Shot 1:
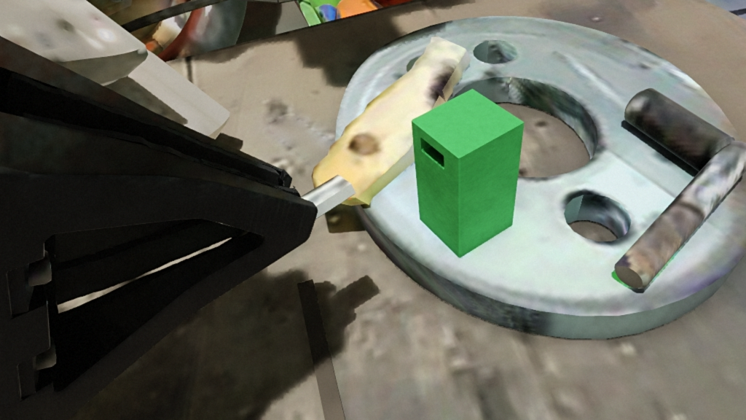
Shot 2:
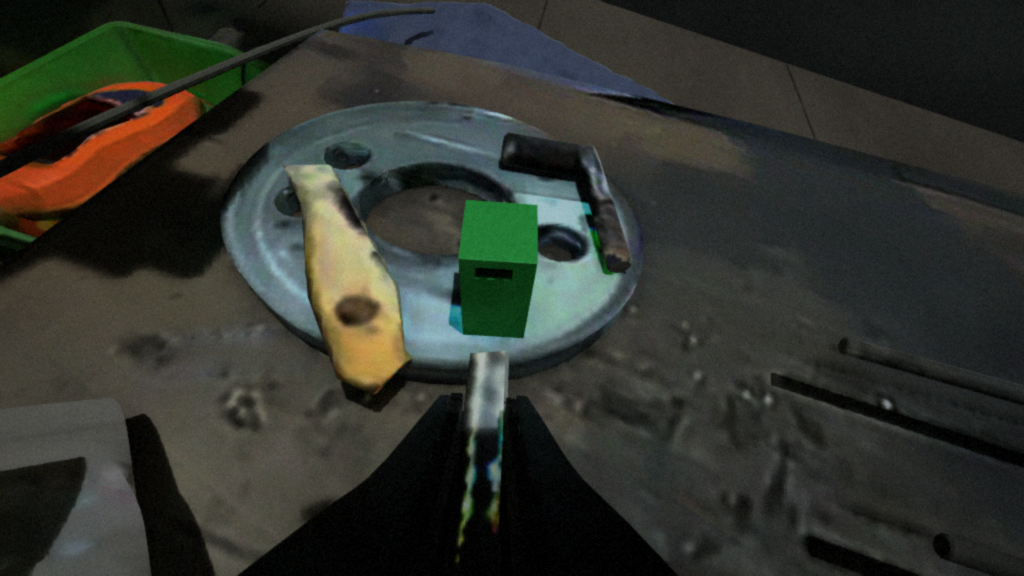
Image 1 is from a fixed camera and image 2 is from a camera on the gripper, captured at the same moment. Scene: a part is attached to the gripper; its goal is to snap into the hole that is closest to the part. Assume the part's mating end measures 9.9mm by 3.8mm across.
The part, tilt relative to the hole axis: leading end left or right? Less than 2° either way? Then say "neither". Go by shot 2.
neither
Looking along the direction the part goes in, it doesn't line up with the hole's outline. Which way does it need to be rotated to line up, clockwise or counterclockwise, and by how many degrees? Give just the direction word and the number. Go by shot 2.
clockwise 20
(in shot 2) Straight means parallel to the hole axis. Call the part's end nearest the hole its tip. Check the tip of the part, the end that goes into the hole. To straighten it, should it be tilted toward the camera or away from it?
Away from it
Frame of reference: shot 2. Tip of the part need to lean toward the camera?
No
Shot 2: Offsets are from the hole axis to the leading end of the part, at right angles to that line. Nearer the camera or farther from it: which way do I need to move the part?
Farther from it.
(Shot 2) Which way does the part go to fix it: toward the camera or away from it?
Away from the camera, 6.3 mm.
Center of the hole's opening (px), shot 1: (432, 153)
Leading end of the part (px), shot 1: (347, 183)
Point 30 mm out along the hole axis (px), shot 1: (350, 197)
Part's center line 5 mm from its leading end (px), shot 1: (332, 192)
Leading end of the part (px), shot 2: (489, 354)
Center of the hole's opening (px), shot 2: (493, 274)
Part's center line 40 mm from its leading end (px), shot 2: (476, 532)
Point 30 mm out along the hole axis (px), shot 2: (487, 363)
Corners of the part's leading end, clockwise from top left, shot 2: (469, 352), (505, 350), (509, 355), (475, 357)
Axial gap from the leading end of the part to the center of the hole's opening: 30.3 mm
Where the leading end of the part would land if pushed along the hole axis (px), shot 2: (495, 261)
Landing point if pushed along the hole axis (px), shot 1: (432, 138)
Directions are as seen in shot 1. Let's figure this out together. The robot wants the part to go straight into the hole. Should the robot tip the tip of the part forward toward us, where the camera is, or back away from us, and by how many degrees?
Back away from us, 4 degrees.
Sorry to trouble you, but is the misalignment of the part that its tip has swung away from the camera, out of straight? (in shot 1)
No
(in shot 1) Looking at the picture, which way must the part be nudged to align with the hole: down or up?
Down
